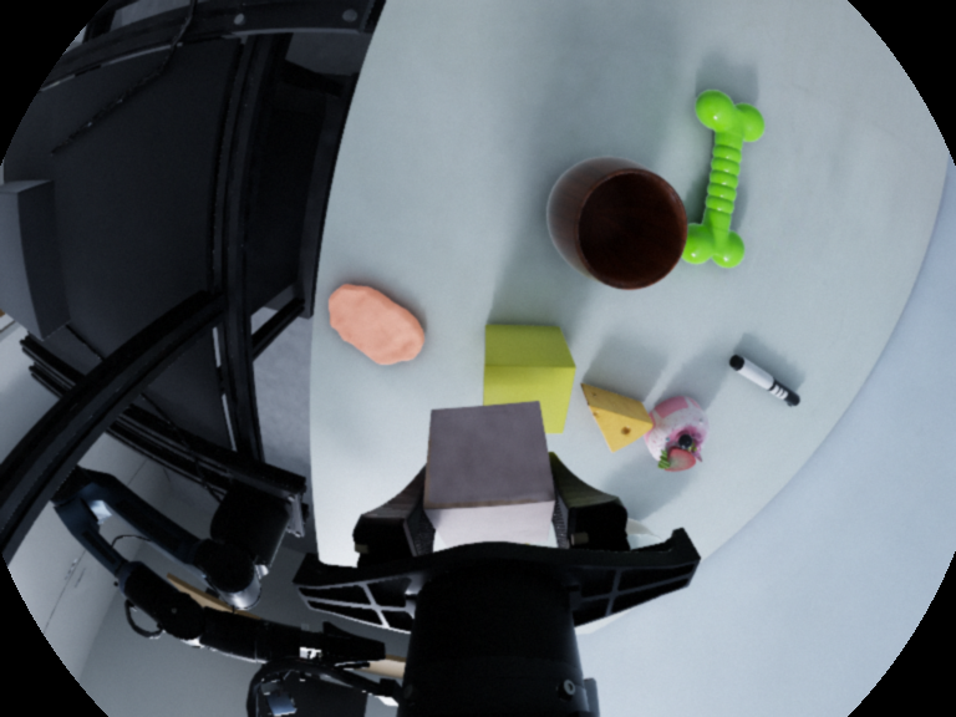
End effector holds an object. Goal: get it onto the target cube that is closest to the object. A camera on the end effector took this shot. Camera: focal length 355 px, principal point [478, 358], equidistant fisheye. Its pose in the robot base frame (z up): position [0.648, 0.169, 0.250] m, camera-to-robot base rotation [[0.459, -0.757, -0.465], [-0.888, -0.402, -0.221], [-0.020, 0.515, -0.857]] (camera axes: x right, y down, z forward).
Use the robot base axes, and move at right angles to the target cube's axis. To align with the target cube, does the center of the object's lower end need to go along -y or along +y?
-y

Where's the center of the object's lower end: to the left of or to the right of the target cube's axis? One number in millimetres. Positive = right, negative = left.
-26.0

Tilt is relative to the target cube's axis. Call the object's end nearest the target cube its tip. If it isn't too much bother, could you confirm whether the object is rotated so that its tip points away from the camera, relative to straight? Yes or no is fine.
No

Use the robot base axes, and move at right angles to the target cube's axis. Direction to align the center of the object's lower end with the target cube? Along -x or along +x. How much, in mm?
12.1 mm +x

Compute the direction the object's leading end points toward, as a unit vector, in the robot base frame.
[0.16, 0.12, -0.98]

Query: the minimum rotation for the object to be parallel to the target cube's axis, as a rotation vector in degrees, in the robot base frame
[-7, 9, 0]

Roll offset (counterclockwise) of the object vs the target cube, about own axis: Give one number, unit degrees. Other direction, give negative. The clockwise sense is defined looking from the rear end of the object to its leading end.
6.7

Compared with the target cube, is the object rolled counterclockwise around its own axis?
Yes

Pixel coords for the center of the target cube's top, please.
[527, 402]

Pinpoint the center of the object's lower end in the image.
[489, 436]

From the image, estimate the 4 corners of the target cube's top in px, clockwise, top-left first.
[484, 364], [577, 366], [563, 434], [482, 434]

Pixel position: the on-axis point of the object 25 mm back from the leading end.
[490, 471]

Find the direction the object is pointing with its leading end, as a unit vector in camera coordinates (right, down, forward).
[-0.02, -0.67, 0.74]

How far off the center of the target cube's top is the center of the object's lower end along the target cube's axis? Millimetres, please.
33.0 mm

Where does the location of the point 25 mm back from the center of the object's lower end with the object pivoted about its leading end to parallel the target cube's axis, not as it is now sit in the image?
[489, 467]

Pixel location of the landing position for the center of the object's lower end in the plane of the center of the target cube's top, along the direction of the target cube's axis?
[488, 402]

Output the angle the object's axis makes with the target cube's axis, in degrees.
11.4
